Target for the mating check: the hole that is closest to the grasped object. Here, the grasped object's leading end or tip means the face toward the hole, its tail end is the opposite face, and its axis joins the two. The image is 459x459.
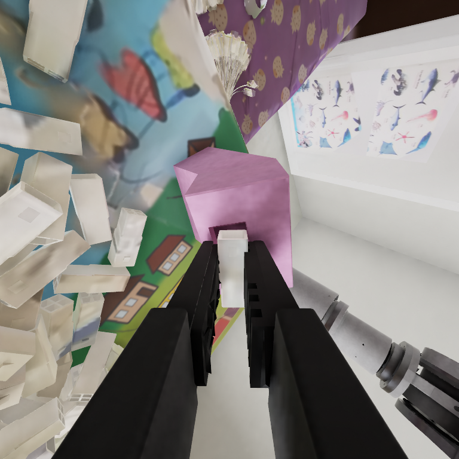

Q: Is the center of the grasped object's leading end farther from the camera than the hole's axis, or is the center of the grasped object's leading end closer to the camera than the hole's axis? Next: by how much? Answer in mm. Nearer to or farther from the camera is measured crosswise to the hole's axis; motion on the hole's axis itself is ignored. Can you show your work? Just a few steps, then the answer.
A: Leading end at [233, 262], hole at [234, 256]
Gap along the axis ≈ 3.5 mm
Pushed straight in, it lands at [233, 256]
Its miss has a component of 0.1 px farther from the camera
Scale that way ≈ 1.91 px/mm
Offset = 0.1 / 1.91 = 0.1 mm
Answer: farther, 0.1 mm

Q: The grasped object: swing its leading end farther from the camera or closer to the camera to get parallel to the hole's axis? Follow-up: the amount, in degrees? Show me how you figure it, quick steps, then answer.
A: If it were straight, the grasped object would be seen about 43° from end-on
It's seen about 28° from end-on
Its tail end leans 43 - 28 = 15° closer to the camera, so its leading end points farther from the camera
Answer: closer, 15 degrees

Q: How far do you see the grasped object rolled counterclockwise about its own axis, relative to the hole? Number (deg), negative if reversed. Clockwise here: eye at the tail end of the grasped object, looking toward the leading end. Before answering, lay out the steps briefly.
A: Across its leading end, its midline runs from [220, 262] to [246, 262]
Matched to the hole, that would run from [221, 264] to [245, 260]
So it's rolled about 10° clockwise
Answer: -10

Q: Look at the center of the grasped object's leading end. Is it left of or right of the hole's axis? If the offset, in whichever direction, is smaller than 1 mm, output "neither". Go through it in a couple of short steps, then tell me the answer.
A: Leading end at [233, 262], hole at [234, 256]
Gap along the axis ≈ 3.5 mm
Pushed straight in, it lands at [233, 256]
Its miss has a component of 0.9 px left
Scale that way ≈ 2.52 px/mm
Offset = 0.9 / 2.52 = 0.4 mm
Answer: neither
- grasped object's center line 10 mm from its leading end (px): [233, 276]
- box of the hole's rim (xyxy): [208, 221, 256, 283]
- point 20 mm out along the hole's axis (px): [233, 299]
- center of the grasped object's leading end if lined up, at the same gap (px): [234, 262]
